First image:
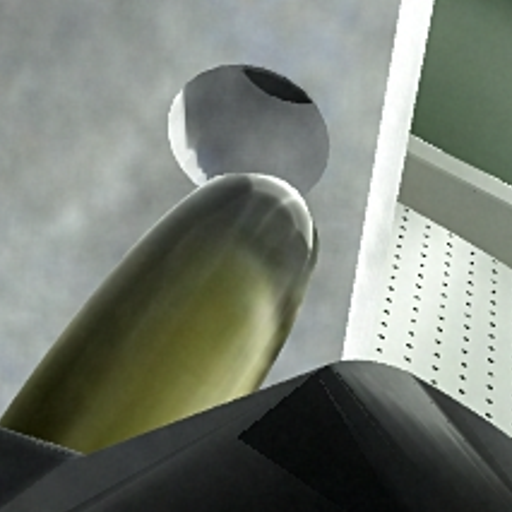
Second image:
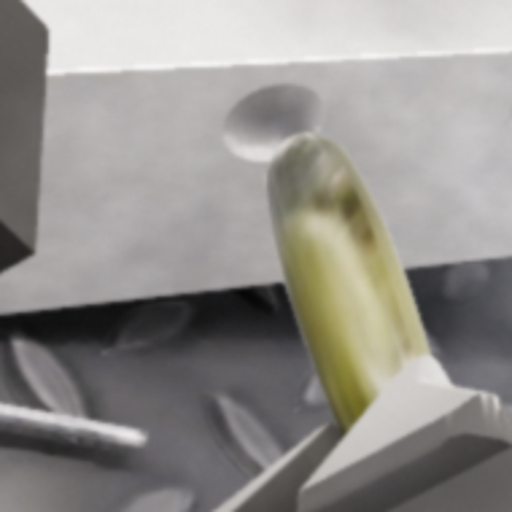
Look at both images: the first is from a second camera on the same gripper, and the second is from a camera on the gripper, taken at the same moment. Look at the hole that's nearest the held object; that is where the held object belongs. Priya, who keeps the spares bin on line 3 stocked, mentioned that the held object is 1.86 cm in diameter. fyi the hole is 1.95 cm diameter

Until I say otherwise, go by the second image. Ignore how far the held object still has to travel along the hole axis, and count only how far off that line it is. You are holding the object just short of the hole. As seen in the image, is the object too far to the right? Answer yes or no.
Yes
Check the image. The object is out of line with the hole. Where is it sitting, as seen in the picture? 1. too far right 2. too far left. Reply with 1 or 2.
1
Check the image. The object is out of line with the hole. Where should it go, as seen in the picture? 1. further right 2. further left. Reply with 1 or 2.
2
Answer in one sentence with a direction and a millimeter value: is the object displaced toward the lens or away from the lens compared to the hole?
It is displaced 5.2 mm toward the lens.
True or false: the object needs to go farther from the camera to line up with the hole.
True
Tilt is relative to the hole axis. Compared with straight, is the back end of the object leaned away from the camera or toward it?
Away from the camera
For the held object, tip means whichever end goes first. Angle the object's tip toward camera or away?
away
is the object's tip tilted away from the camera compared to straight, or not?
no
